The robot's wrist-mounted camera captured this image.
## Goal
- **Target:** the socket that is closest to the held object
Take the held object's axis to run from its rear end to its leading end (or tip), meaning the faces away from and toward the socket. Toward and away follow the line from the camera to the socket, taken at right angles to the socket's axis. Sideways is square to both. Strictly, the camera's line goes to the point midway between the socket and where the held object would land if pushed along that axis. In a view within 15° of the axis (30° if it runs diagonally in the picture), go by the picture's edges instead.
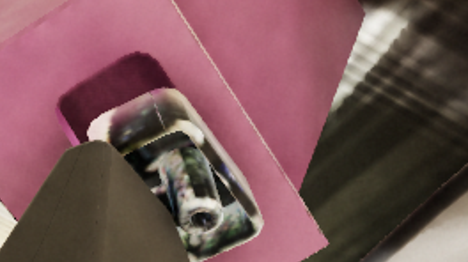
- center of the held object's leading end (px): (168, 154)
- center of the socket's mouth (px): (140, 142)
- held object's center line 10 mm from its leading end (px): (184, 222)
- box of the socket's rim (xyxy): [40, 41, 235, 235]
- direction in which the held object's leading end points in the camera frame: [-0.10, -0.60, 0.80]
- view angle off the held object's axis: 43°
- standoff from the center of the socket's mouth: 4.1 mm
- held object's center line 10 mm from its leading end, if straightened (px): (191, 206)
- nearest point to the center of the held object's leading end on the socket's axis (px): (148, 161)
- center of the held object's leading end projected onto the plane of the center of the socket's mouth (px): (160, 136)
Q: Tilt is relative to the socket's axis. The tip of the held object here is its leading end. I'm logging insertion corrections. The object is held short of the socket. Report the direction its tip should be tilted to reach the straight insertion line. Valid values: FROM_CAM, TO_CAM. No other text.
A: FROM_CAM
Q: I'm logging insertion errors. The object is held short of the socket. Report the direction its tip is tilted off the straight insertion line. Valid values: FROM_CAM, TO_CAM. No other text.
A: TO_CAM
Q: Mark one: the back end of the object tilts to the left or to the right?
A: left
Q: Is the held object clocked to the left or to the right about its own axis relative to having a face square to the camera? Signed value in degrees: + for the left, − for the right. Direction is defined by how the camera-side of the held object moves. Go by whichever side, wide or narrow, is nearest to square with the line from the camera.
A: 18
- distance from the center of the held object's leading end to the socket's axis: 2.2 mm
